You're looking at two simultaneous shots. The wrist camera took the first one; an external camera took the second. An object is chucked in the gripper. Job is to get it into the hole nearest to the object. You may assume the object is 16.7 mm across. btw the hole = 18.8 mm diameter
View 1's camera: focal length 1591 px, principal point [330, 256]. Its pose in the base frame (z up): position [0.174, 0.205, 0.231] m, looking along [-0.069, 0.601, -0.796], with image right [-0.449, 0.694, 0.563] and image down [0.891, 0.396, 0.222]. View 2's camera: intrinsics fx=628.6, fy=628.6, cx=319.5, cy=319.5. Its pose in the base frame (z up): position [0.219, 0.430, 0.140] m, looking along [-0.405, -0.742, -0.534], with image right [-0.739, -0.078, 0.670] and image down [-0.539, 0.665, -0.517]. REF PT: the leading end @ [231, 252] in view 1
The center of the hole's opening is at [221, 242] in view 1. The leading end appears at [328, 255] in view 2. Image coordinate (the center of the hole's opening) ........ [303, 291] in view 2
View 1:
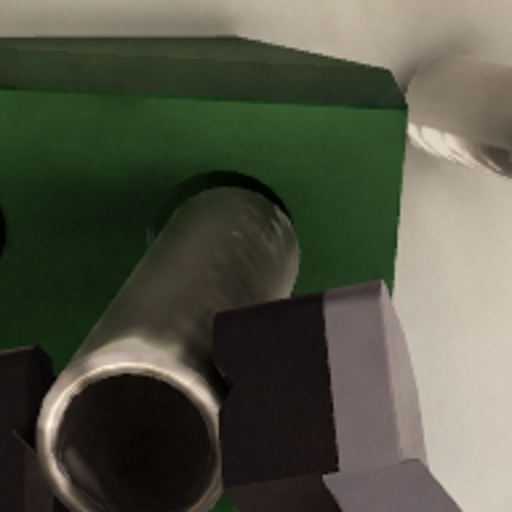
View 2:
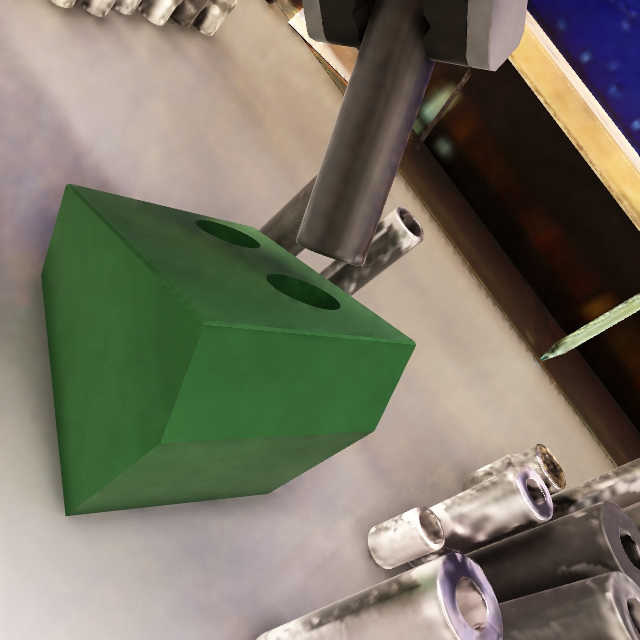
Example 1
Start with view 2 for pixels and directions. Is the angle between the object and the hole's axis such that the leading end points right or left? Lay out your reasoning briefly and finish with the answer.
Leading end at [328, 255]
50 mm back along its center line: [403, 38]
If it were straight, that would be at [419, 38]
The difference has a component of 14.9 px left
At about 4.66 px/mm, that's 14.9 / 4.66 = 3.2 mm
Its rear end leans asin(3.2 / 50) = 4° that way, so its leading end points right
=> Right

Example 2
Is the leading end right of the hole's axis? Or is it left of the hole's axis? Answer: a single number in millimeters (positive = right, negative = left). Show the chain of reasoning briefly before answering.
Leading end at [328, 255], hole at [303, 291]
Gap along the axis ≈ 10.2 mm
Pushed straight in, it lands at [312, 294]
Its miss has a component of 9.2 px right
Scale that way ≈ 4.23 px/mm
Offset = 9.2 / 4.23 = 2.2 mm
=> 2.2

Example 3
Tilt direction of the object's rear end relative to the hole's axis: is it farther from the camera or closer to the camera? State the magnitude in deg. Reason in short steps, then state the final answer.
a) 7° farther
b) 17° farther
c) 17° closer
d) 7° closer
If it were straight, the object would be seen about 79° from end-on
It's seen about 86° from end-on
Its rear end leans 86 - 79 = 7° farther from the camera, so its leading end points closer to the camera
=> a
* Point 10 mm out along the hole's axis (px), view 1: [221, 267]
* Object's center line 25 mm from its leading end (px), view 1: [200, 314]
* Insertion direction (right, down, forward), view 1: [-0.06, -0.31, 0.95]
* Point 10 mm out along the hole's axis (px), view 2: [319, 252]
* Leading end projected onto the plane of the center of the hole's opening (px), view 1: [230, 228]

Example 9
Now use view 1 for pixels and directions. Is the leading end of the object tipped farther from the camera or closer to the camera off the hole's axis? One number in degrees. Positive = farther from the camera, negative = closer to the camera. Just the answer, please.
3

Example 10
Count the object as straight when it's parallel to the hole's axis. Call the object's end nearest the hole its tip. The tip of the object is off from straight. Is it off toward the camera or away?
away

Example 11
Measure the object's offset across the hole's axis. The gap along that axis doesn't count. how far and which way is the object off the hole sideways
1.2 mm right

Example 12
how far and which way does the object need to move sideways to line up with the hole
1.2 mm left
